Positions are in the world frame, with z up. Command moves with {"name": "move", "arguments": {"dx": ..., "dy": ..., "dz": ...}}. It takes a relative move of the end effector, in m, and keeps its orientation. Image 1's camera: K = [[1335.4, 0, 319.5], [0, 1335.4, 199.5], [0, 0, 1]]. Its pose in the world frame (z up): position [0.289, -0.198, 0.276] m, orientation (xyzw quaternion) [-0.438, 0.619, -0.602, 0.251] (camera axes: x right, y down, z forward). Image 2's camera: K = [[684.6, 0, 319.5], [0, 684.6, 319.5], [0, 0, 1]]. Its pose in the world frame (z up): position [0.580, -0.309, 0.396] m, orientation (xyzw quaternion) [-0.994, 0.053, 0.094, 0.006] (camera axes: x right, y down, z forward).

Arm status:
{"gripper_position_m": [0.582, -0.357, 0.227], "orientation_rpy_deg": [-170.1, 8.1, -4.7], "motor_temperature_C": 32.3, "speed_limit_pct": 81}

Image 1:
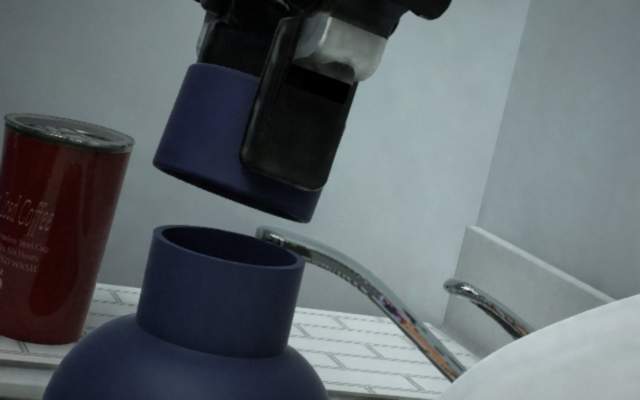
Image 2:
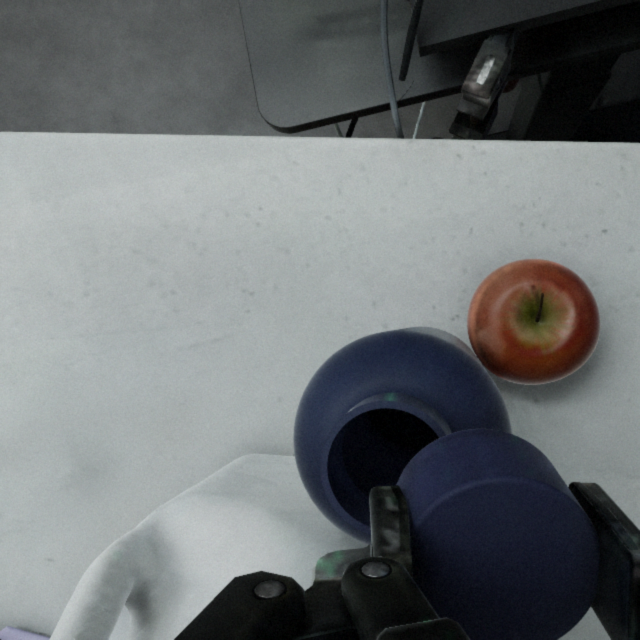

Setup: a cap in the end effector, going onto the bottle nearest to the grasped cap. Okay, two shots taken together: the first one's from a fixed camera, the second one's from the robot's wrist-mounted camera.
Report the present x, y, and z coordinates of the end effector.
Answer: [0.582, -0.357, 0.227]
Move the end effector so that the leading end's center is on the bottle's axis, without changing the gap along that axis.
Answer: {"name": "move", "arguments": {"dx": -0.022, "dy": 0.009, "dz": 0.000}}
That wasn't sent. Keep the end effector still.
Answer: {"name": "move", "arguments": {"dx": 0.000, "dy": 0.000, "dz": 0.000}}
